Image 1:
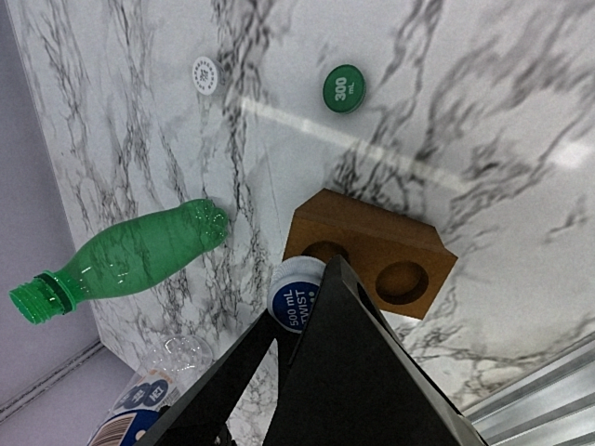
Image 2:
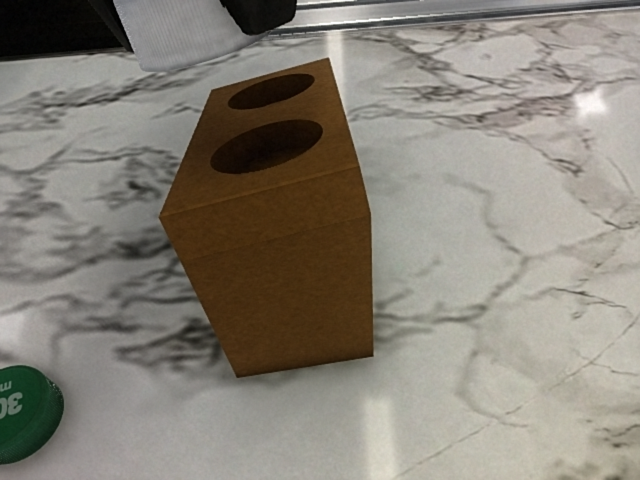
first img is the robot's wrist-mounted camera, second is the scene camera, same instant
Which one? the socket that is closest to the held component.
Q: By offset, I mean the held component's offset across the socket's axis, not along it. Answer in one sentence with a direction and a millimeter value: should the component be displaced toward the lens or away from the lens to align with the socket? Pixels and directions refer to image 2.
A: It should be displaced 12.4 mm away from the lens.
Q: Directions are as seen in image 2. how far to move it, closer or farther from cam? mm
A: farther, 12.4 mm
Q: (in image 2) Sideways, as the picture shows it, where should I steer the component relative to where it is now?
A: Further right
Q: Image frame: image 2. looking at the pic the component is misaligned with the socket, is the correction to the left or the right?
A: to the right
